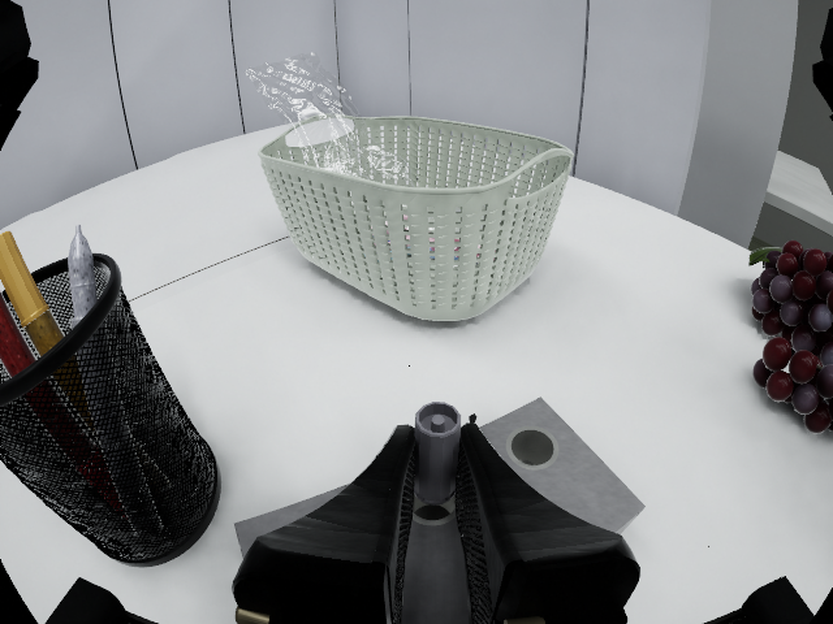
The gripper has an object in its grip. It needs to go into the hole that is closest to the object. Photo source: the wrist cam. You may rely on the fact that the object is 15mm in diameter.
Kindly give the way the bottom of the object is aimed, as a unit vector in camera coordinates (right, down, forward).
[0.01, 0.82, 0.57]

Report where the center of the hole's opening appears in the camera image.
(432, 498)

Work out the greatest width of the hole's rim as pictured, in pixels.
49 px

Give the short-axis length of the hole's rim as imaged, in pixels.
42 px

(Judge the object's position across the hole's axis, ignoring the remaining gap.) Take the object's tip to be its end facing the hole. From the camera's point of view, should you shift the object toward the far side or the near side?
The near side

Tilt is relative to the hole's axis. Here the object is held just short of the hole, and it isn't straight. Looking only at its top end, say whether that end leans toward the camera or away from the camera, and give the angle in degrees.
Away from the camera, 2°

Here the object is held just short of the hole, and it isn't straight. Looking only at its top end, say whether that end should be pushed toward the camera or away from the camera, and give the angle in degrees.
Toward the camera, 2°

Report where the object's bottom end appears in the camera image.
(434, 486)

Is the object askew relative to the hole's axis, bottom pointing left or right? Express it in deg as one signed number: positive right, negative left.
-1

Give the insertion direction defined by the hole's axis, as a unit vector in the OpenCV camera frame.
[0.02, 0.80, 0.60]

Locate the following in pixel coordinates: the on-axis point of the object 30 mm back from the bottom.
(437, 432)

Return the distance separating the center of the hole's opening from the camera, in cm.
14.2 cm

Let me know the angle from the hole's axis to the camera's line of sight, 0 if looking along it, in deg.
27°

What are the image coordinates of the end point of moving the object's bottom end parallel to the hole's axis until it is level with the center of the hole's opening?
(434, 492)

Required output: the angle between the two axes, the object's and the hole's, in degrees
2°
